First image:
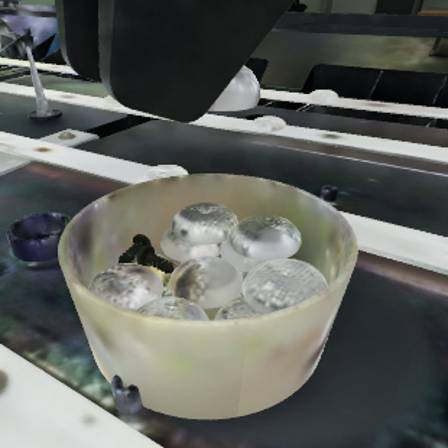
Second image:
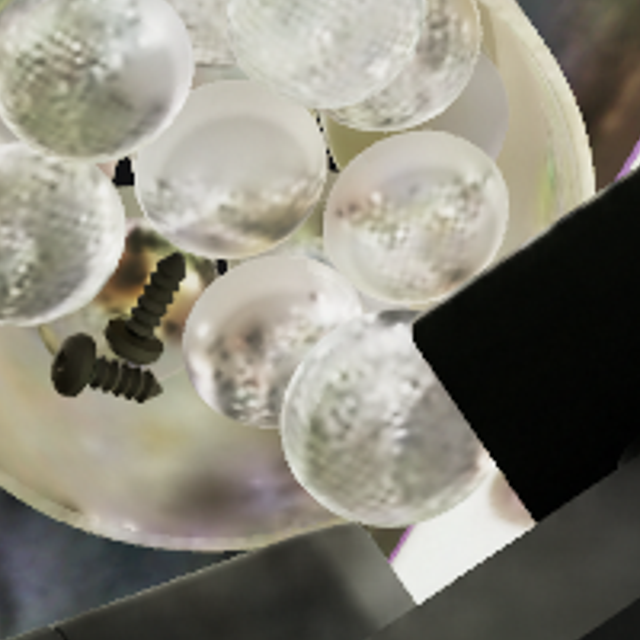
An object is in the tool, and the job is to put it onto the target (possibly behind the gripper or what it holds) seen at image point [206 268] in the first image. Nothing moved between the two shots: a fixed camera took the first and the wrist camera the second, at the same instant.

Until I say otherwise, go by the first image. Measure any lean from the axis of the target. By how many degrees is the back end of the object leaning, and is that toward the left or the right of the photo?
5°, toward the right.
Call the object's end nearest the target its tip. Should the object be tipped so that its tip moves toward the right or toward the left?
Its tip should move toward the right.
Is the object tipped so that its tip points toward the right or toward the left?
Its tip points toward the left.
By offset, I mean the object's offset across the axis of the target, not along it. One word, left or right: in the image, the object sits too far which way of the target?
left
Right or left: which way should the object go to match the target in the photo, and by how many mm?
Right, 0.6 mm
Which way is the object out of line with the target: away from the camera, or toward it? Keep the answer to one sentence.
It is out of line toward the camera.
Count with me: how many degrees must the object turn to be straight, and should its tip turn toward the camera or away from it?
2 degrees, away from the camera.
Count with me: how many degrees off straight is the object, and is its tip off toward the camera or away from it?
2 degrees, toward the camera.
